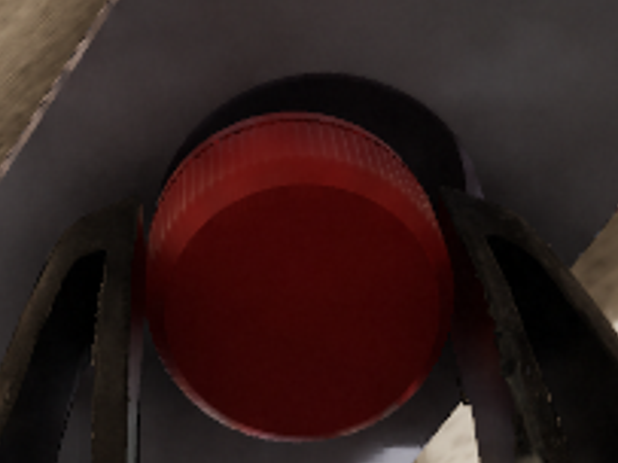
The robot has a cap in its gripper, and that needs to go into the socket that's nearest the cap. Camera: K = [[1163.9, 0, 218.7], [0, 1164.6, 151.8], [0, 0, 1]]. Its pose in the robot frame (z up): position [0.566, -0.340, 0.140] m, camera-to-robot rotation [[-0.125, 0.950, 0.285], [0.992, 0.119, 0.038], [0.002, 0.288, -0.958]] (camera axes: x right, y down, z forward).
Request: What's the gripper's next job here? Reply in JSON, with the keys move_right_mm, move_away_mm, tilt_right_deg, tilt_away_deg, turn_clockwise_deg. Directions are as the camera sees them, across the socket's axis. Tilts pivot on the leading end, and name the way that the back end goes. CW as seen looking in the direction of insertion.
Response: {"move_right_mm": 3.3, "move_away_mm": -0.3, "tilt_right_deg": 0, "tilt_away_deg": 0, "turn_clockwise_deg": 0}

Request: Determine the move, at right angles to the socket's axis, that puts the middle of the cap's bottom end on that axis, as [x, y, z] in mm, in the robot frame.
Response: [-1.3, 3.0, 0.0]

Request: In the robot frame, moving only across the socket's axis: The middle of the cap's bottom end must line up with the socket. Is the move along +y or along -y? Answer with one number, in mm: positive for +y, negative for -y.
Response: 3.0

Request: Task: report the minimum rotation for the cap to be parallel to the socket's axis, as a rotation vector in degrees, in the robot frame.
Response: [0, 0, 0]

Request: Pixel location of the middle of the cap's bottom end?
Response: [291, 247]

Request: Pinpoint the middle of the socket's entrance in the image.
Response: [319, 234]

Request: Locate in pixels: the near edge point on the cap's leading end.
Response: [263, 113]

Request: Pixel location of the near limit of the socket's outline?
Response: [287, 76]

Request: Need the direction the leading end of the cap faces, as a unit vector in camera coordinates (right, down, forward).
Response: [0.00, -0.29, 0.96]

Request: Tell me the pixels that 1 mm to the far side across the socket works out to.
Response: 8.5

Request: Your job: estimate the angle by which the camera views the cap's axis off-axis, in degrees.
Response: 22 deg

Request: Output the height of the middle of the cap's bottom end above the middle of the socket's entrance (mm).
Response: 1.5 mm

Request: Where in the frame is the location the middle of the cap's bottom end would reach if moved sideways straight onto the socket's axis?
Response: [320, 239]

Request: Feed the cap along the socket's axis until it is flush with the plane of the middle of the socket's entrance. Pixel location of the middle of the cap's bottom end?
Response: [290, 242]
